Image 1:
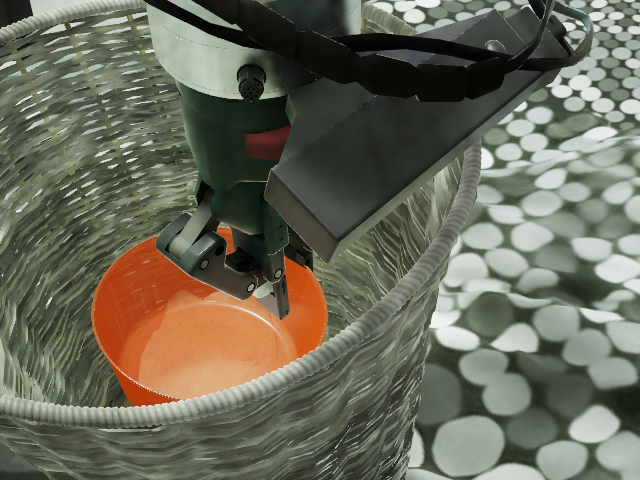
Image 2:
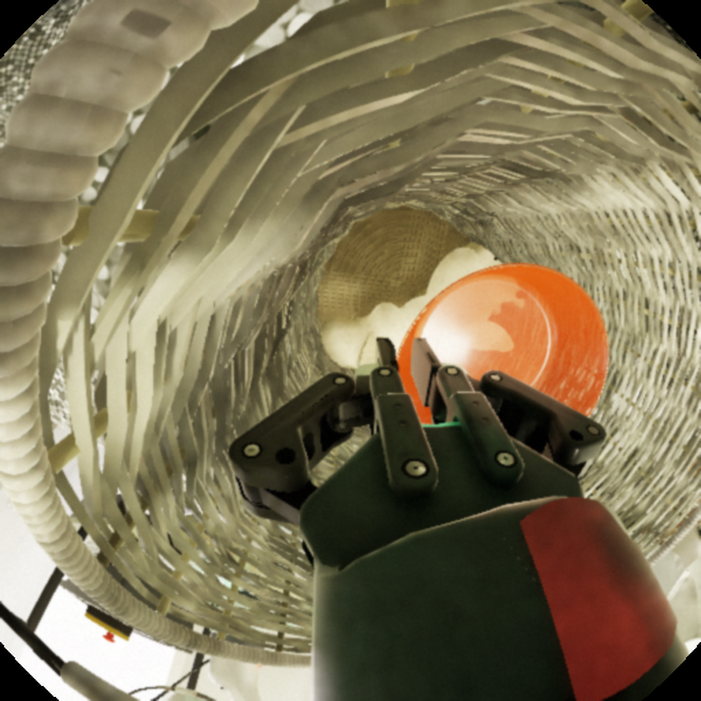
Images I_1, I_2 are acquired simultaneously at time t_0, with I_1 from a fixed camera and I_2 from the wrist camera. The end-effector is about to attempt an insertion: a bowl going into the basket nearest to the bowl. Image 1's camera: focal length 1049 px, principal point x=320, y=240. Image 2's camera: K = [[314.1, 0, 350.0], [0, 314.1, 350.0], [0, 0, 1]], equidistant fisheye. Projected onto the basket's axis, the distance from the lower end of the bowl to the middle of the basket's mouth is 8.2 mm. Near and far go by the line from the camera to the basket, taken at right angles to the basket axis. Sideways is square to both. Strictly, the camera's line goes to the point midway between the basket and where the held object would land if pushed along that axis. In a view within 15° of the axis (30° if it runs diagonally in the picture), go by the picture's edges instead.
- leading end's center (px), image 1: x=209, y=365
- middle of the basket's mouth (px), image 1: x=216, y=344
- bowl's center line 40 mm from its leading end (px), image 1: x=210, y=317
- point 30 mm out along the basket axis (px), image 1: x=211, y=308
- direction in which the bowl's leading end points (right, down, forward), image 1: [-0.09, 0.71, 0.70]
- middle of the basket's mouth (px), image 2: x=455, y=363
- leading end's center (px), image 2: x=486, y=350
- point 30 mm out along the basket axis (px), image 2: x=467, y=389
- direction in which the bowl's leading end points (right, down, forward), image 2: [0.13, -0.38, 0.92]
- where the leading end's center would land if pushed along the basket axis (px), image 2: x=482, y=344
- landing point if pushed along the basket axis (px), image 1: x=210, y=375
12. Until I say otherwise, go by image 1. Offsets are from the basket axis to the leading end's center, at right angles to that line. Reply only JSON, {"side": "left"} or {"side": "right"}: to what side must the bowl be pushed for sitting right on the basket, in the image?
{"side": "right"}
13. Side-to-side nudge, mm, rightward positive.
5 mm
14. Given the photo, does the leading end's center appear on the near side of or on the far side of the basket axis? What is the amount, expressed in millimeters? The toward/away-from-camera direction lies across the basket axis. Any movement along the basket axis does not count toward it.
near side, 21 mm
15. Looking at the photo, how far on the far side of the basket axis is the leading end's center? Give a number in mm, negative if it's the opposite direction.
-21
